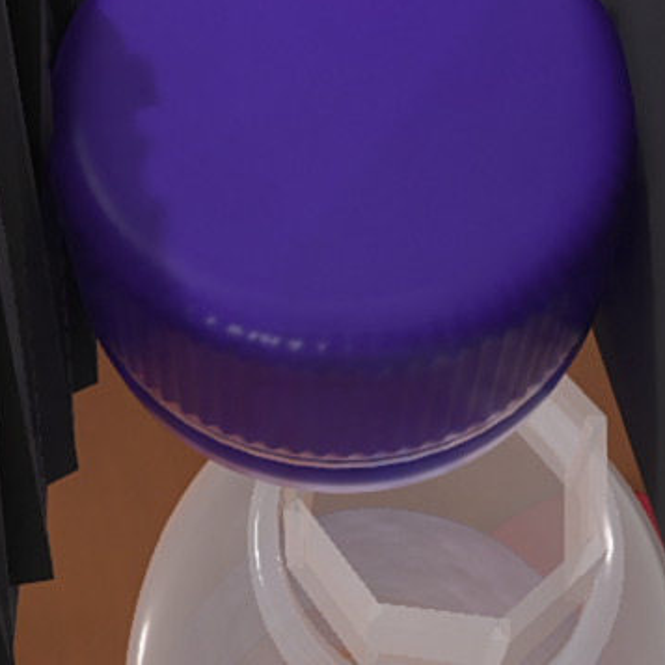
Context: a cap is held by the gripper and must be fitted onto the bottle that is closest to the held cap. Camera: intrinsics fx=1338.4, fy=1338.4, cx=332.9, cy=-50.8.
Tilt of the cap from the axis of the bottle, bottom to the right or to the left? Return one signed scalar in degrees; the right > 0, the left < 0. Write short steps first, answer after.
Bottom at (341, 238)
10 mm back along its center line: (341, 143)
If it were straight, that would be at (344, 143)
The difference has a component of 3.2 px to the left
At about 18.8 px/mm, that's 3.2 / 18.8 = 0.2 mm
Its back end leans asin(0.2 / 10) = 1° that way, so its bottom points to the right
Answer: 1
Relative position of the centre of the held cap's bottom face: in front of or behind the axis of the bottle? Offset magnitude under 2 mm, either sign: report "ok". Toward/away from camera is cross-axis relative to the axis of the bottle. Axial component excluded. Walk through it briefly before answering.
Bottom at (341, 238), bottle at (449, 461)
Gap along the axis ≈ 28.1 mm
Pushed straight on, it lands at (334, 429)
Its miss has a component of 14.3 px away from the viewer
Scale that way ≈ 13.39 px/mm
Offset = 14.3 / 13.39 = 1.1 mm
Answer: ok
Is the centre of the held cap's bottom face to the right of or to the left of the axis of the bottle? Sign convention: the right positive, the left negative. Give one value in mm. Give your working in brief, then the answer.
Bottom at (341, 238), bottle at (449, 461)
Gap along the axis ≈ 28.1 mm
Pushed straight on, it lands at (334, 429)
Its miss has a component of 118.6 px to the left
Scale that way ≈ 13.61 px/mm
Offset = 118.6 / 13.61 = 8.7 mm
Answer: -8.7
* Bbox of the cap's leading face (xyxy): [86, 38, 596, 496]
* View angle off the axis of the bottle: 22°
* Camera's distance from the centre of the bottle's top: 10.5 cm
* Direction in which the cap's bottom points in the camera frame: [0.00, 0.67, 0.75]
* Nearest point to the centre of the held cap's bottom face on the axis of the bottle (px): (488, 275)
